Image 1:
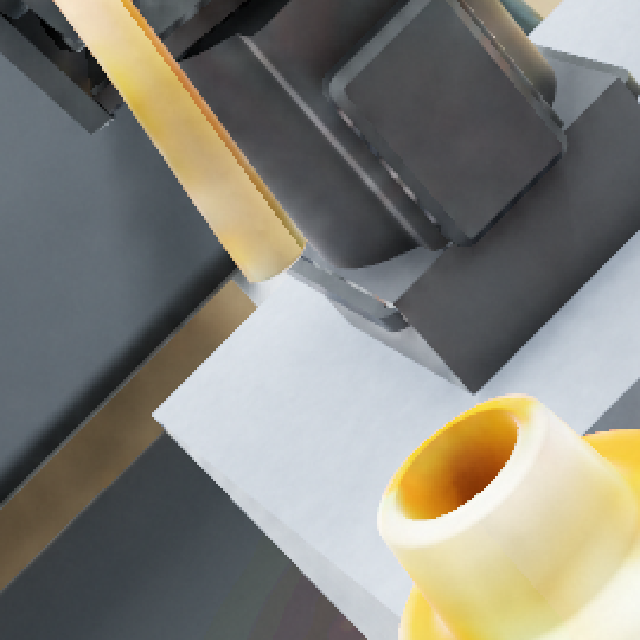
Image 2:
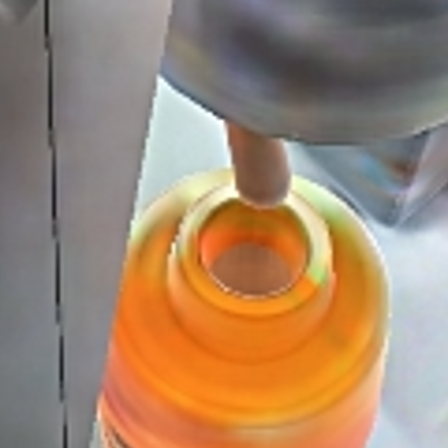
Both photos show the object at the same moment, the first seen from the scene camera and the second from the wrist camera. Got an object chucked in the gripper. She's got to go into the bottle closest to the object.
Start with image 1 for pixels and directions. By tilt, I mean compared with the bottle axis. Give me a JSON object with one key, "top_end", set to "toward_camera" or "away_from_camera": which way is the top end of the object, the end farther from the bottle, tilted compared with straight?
{"top_end": "away_from_camera"}
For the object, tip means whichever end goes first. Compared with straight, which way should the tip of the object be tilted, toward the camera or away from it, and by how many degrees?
Away from the camera, 9°
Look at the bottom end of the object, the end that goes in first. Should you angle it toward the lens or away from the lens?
away
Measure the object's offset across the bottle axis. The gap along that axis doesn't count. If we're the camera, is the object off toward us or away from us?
away from us
